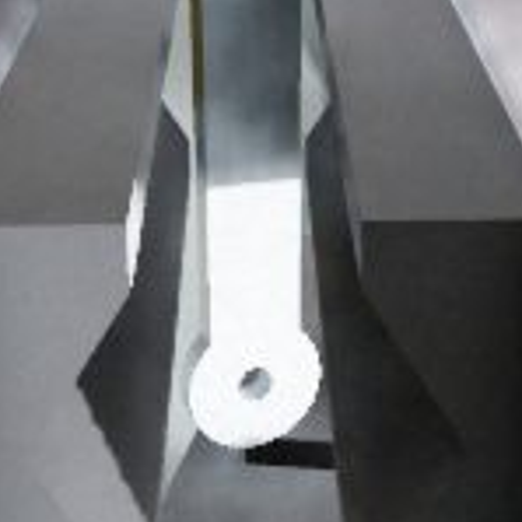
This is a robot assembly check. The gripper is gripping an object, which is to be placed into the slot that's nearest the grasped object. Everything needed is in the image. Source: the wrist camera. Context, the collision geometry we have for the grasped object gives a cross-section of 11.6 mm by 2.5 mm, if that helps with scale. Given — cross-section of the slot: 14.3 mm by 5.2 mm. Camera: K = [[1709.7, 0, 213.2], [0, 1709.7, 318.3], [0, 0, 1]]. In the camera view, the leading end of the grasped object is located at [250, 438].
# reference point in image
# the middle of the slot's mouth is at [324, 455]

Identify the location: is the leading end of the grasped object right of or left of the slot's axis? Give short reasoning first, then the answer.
Leading end at [250, 438], slot at [324, 455]
Gap along the axis ≈ 0.2 mm
Pushed straight in, it lands at [250, 440]
Its miss has a component of 73.9 px left
Scale that way ≈ 11.96 px/mm
Offset = 73.9 / 11.96 = 6.2 mm
Final answer: Left

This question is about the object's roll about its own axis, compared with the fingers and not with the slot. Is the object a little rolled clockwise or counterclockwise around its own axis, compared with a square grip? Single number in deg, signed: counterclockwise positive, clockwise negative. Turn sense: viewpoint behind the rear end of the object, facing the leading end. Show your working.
Across its leading end, its midline runs from [207, 447] to [292, 429]
Square in the fingers, that would run from [204, 438] to [296, 438]
So it's rolled about 22° counterclockwise
Final answer: 22

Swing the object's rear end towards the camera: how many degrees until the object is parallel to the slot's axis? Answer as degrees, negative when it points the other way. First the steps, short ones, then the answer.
If it were straight, the object would be seen about 64° from end-on
It's seen about 60° from end-on
Its rear end leans 64 - 60 = 4° towards the camera, so its leading end points away from the camera
Final answer: -4

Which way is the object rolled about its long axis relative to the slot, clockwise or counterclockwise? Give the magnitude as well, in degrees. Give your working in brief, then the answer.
Across its leading end, its midline runs from [207, 447] to [292, 429]
Matched to the slot, that would run from [205, 434] to [296, 442]
So it's rolled about 33° counterclockwise
Final answer: 33° counterclockwise
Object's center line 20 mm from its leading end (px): [248, 220]
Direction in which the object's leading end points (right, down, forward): [0.02, 0.90, 0.44]
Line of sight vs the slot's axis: 63°
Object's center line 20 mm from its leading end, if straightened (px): [248, 213]
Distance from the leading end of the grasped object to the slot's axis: 6.8 mm
